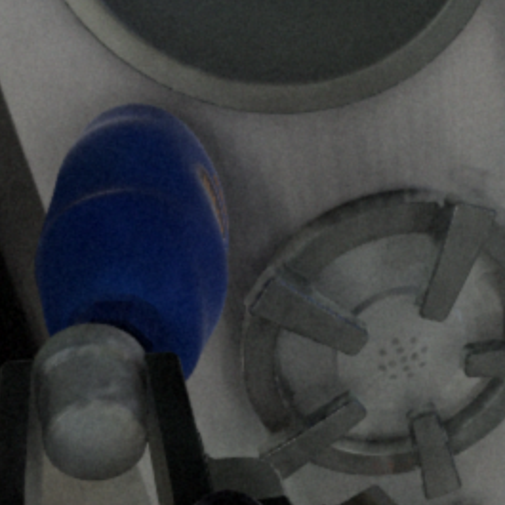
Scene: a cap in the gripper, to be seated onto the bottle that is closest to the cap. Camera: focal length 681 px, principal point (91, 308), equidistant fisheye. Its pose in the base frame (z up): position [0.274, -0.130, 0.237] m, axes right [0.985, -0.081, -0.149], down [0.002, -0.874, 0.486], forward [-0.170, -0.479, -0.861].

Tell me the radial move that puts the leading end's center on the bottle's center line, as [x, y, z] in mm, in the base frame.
[3.1, -0.7, 0.0]

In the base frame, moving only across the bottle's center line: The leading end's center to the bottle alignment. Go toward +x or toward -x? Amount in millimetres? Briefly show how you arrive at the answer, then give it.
Move to the right ≈ 3.2 mm, along [0.96, -0.27, 0.00]
Move away from the viewer ≈ -0.2 mm, along [-0.27, -0.96, 0.00]
x: 3.2 × 0.96 + -0.2 × -0.27 = 3.1 mm
=> +x, 3.1 mm

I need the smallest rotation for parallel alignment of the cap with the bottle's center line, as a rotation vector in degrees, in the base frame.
[1, -11, 0]

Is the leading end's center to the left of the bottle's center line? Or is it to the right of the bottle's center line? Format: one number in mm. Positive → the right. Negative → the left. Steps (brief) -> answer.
Leading end at (90, 373), bottle at (110, 355)
Gap along the axis ≈ 8.1 mm
Pushed straight on, it lands at (96, 352)
Its miss has a component of 14.4 px to the left
Scale that way ≈ 4.55 px/mm
Offset = 14.4 / 4.55 = 3.2 mm
=> -3.2

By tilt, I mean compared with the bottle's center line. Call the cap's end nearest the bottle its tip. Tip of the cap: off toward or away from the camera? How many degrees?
Away, 4°
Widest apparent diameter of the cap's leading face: 118 px
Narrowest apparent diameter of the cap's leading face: 98 px
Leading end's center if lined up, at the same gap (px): (105, 376)
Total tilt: 11°
